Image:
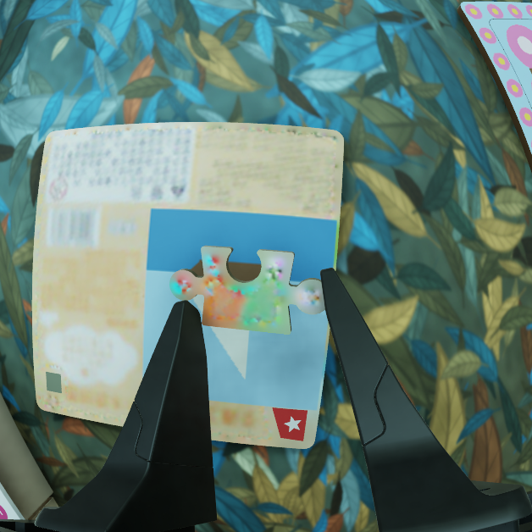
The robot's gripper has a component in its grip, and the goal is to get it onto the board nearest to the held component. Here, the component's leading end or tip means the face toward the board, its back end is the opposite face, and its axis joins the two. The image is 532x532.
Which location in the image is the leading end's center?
(248, 289)
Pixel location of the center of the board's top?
(166, 281)
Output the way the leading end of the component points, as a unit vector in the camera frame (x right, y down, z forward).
[0.21, -0.31, 0.93]
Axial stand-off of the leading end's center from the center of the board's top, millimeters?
39 mm
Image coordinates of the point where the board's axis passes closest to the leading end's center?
(133, 286)
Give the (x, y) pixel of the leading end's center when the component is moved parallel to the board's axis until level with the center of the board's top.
(255, 283)
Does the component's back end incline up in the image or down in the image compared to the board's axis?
down
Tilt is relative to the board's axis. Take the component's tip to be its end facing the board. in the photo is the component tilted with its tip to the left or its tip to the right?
right
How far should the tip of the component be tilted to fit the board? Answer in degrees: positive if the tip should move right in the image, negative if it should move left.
-8°
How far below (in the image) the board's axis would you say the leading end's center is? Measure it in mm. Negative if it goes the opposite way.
1
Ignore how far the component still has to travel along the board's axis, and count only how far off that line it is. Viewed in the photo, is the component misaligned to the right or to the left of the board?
Right
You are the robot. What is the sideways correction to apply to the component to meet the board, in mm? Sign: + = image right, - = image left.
-39 mm
